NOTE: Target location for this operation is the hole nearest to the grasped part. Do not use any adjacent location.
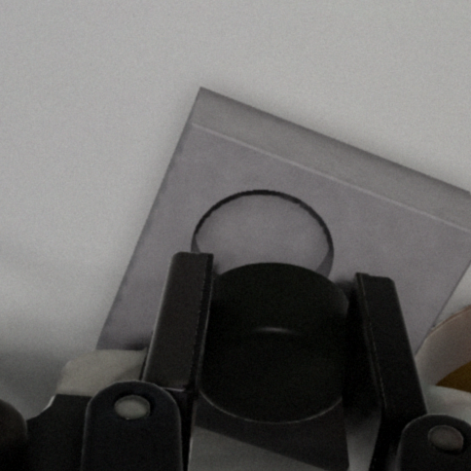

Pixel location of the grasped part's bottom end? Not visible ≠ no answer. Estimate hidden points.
(273, 314)
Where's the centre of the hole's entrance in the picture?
(262, 253)
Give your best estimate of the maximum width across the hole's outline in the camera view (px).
143 px
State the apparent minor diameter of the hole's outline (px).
123 px
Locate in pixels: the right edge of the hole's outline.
(333, 257)
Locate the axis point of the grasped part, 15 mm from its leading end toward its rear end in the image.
(270, 381)
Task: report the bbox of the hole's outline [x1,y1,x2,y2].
[191, 189, 333, 313]
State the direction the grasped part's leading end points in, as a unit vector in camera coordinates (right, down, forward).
[0.05, -0.66, 0.75]
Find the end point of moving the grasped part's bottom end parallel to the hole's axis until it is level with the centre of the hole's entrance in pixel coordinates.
(275, 252)
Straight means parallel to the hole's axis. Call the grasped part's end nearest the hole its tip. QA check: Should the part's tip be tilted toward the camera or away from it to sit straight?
The tip should be tilted 16.0° away from the camera.
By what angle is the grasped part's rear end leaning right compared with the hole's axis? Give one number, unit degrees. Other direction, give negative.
-0.5
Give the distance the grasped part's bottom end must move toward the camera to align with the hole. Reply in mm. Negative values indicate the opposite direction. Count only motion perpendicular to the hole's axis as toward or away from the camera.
-0.4
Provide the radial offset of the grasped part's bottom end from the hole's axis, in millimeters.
2.8 mm
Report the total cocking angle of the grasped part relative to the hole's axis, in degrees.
16.0 deg
